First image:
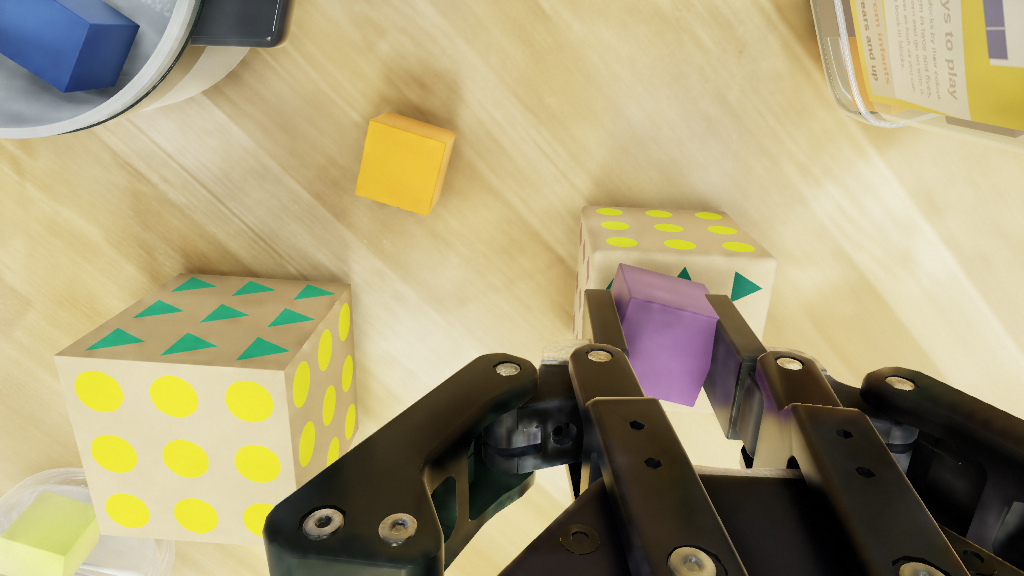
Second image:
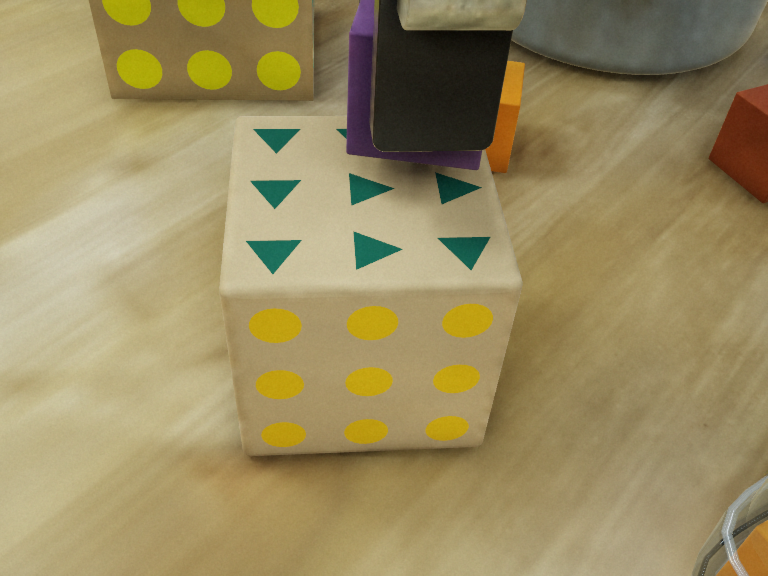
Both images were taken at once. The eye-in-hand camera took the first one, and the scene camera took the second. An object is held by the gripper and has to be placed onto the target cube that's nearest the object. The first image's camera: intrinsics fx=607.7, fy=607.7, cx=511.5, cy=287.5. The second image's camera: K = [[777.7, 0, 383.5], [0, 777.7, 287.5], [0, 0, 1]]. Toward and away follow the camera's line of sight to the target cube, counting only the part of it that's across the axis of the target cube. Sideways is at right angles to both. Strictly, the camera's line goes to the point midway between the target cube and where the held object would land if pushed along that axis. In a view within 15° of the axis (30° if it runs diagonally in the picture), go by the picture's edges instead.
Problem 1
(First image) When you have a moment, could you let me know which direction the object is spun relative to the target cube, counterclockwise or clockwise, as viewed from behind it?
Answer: Clockwise

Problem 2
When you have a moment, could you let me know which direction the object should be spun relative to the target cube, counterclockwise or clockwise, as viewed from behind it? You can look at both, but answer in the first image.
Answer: Counterclockwise

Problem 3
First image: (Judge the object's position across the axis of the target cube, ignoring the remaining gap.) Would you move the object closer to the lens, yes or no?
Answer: No

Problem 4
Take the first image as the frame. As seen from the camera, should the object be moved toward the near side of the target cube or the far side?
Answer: far

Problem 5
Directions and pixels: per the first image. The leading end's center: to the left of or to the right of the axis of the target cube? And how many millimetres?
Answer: 4 mm left

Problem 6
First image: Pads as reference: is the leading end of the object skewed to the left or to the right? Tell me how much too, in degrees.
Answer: 0°

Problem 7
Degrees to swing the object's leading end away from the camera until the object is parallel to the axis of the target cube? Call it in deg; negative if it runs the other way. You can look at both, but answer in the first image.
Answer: -1
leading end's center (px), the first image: (647, 313)
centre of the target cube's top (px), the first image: (674, 338)
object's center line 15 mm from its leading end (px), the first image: (656, 336)
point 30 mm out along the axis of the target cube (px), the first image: (698, 390)
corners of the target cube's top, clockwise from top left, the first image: (593, 251), (780, 259), (747, 416), (580, 408)
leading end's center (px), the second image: (418, 126)
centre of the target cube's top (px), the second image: (365, 188)
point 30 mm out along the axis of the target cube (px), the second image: (370, 50)
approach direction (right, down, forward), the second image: [-0.05, 0.69, 0.72]
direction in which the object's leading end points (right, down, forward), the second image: [-0.05, 0.70, 0.71]
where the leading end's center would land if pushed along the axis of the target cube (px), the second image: (415, 155)
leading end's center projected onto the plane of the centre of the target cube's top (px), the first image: (643, 303)
